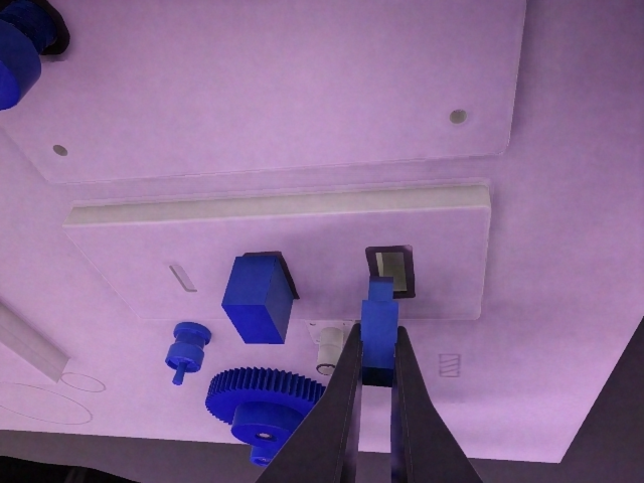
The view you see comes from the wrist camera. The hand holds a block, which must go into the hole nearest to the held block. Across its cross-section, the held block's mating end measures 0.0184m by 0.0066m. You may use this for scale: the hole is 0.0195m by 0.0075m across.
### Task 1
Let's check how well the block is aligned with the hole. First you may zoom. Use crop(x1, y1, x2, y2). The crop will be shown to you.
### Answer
crop(230, 180, 450, 400)
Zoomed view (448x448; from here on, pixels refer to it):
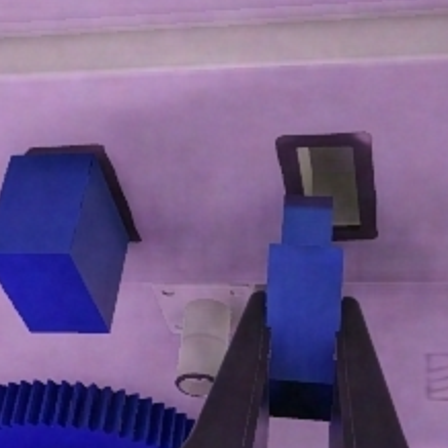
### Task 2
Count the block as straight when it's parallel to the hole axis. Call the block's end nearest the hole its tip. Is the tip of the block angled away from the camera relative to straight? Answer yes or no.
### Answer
yes
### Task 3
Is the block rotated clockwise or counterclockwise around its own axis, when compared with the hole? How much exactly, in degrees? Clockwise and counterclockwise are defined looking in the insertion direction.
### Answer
7° clockwise
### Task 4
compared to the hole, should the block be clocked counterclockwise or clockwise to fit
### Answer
counterclockwise
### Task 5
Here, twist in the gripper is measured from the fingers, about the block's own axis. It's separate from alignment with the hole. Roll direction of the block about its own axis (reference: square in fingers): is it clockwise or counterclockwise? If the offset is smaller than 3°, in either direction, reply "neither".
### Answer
neither
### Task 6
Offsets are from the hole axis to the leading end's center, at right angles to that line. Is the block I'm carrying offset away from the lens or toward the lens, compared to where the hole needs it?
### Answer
It's offset away from the lens.
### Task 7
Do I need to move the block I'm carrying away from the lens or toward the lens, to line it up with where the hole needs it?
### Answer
I need to move it toward the lens.
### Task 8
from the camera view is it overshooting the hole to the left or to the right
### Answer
to the left
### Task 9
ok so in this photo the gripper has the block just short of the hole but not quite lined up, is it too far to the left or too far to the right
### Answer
too far to the left
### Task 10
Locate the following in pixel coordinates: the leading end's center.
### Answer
x=306, y=236
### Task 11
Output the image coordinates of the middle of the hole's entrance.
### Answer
x=329, y=190
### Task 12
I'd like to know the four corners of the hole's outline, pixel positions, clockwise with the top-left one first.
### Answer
x=295, y=147, x=353, y=145, x=361, y=230, x=309, y=231
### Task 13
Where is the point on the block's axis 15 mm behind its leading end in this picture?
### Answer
x=302, y=325
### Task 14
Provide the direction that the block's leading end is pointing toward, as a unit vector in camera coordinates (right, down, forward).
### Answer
[0.12, -0.72, 0.68]
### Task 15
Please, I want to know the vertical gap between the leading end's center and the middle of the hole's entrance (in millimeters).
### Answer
1.6
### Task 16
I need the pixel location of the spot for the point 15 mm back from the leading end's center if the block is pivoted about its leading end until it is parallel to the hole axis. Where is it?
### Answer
x=302, y=329
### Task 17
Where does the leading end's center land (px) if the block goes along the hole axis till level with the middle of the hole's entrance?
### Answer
x=307, y=227
